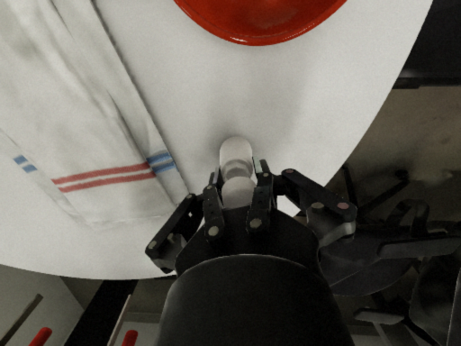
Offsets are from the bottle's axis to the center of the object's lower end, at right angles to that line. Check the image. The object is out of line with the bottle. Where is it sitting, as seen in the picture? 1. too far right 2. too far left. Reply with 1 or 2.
1

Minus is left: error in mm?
1.9 mm
